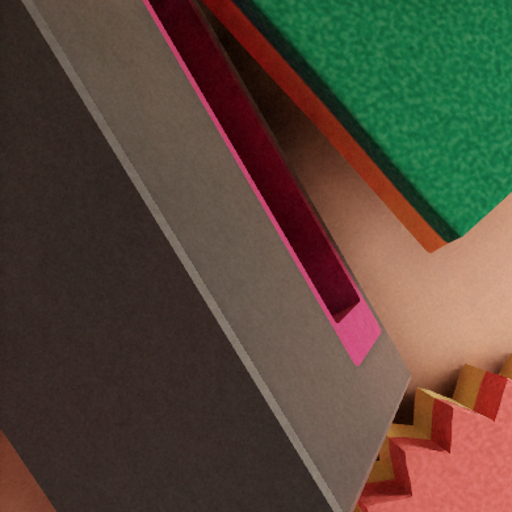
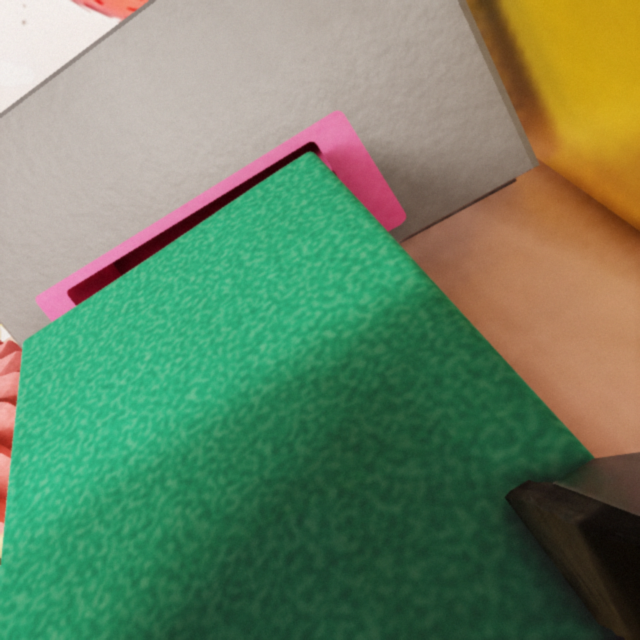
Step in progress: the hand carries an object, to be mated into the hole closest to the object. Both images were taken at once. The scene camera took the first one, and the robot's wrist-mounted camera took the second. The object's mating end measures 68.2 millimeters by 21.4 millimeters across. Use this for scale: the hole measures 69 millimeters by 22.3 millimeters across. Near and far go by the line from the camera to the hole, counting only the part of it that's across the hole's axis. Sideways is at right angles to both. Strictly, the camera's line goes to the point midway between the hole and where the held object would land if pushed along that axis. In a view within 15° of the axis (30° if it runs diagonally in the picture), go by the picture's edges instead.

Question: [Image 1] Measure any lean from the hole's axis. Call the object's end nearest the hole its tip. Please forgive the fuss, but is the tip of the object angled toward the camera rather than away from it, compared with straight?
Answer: Yes
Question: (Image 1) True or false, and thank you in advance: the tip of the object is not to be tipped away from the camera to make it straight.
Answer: False
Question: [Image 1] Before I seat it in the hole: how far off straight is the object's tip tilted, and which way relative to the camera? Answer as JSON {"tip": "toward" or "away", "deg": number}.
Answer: {"tip": "toward", "deg": 28}
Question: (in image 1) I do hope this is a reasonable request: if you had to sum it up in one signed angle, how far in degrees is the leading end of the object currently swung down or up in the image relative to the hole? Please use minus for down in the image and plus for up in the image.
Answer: -7°
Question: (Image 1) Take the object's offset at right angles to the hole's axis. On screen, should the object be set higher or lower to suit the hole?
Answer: lower
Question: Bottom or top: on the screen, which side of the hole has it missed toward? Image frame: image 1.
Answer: top
